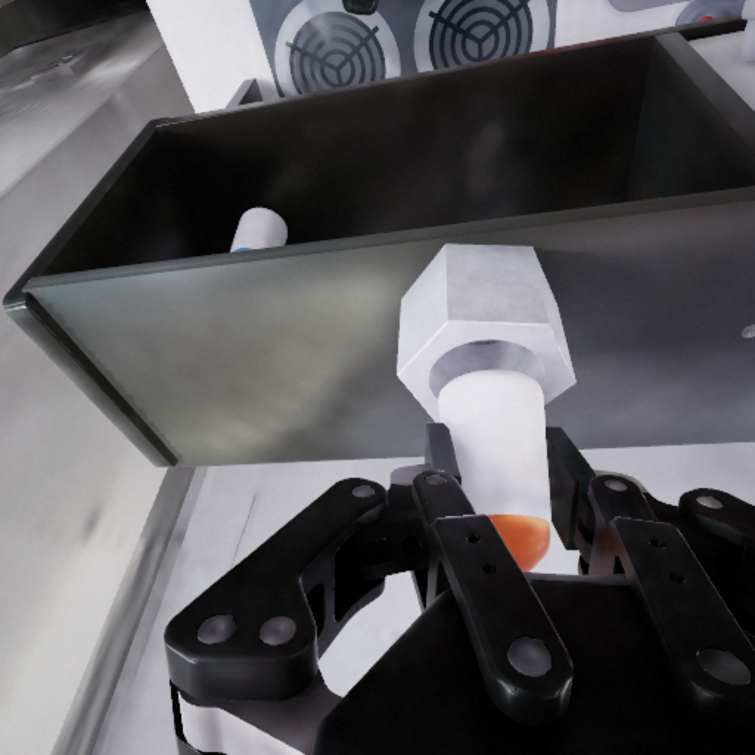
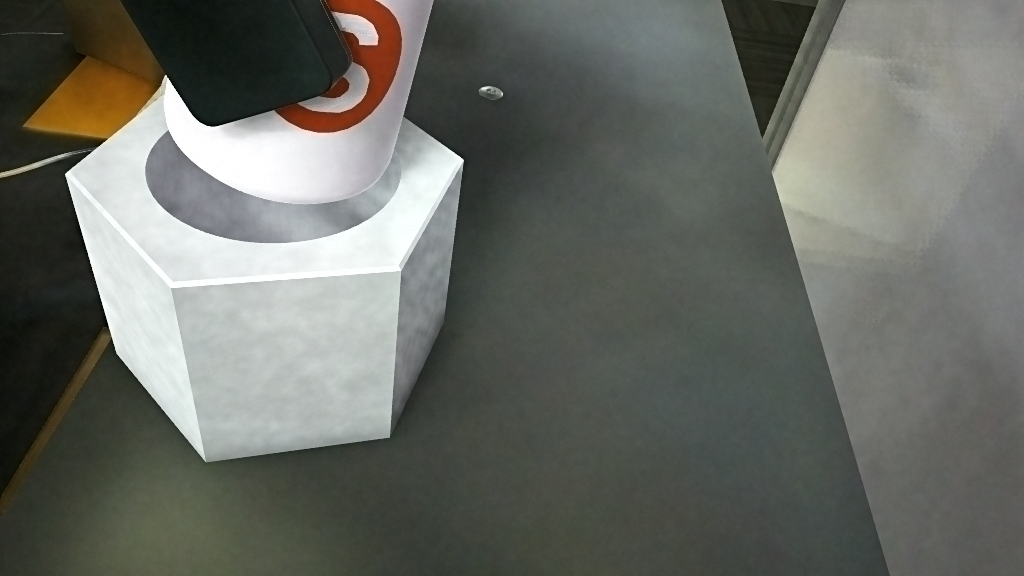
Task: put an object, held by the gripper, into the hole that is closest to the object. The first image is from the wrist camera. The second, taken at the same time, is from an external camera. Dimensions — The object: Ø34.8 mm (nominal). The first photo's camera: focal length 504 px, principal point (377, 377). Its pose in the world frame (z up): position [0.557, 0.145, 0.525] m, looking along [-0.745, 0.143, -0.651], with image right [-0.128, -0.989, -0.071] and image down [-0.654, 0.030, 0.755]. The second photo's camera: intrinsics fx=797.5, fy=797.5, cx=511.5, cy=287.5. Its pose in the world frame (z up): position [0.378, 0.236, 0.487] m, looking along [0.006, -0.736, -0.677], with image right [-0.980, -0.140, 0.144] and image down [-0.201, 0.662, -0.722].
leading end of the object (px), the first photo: (488, 390)
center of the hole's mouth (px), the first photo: (485, 380)
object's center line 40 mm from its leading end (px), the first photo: (498, 506)
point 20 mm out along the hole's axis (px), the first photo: (489, 426)
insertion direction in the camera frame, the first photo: [0.07, -0.76, 0.65]
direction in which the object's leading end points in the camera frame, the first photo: [0.03, -0.89, 0.46]
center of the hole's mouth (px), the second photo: (278, 163)
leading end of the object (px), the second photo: (280, 138)
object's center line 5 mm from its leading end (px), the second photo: (286, 113)
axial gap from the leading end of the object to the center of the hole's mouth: 4.4 mm
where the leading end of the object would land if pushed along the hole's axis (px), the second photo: (281, 161)
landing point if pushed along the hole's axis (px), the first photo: (488, 380)
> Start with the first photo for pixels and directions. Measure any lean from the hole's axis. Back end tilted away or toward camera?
away
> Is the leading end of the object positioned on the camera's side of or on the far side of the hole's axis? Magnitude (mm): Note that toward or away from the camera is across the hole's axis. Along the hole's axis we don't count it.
far side, 0.4 mm
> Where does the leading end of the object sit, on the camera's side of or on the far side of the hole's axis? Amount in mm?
far side, 0.4 mm
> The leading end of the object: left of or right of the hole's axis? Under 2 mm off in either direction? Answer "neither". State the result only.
neither
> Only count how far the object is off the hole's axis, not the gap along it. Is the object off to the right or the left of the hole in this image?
The right
